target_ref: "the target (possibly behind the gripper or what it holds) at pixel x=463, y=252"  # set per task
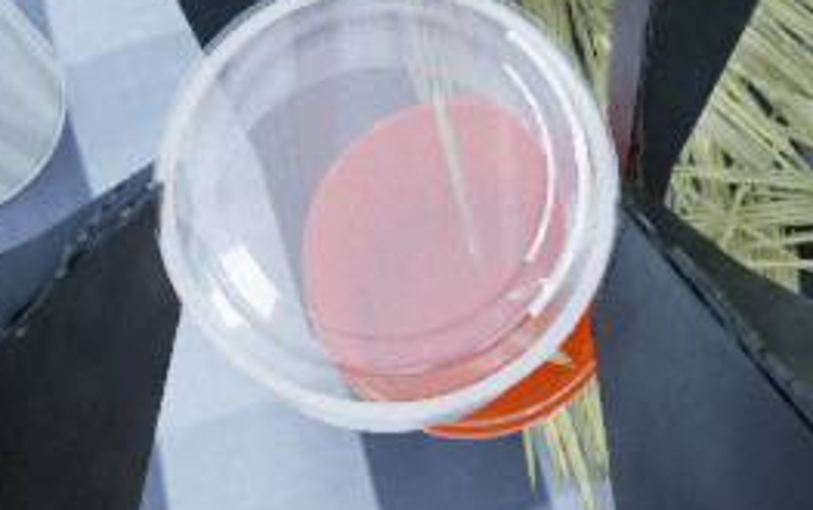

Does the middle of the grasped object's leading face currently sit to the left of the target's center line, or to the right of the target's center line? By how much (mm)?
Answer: left, 9 mm

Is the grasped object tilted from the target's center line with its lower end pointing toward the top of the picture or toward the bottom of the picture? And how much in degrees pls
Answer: 0°

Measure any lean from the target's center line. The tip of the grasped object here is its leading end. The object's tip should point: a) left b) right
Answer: b

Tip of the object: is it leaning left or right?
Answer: Left.

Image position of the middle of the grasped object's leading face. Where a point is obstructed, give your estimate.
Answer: [386, 237]

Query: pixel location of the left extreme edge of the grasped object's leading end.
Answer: [197, 238]

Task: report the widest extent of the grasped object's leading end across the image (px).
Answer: 378 px

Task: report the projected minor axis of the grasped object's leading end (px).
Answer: 370 px

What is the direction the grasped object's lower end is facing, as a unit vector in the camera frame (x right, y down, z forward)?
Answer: [0.01, 0.30, 0.95]

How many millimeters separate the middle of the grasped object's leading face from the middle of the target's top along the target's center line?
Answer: Hard to tell when looking along the axis: roughly 5 to 24 mm. A look from the side would settle it.

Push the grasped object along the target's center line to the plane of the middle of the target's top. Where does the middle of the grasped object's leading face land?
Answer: [394, 256]

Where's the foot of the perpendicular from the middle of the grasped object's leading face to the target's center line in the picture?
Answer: [460, 234]

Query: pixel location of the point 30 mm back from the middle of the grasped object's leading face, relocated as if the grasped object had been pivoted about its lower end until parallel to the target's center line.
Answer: [361, 179]
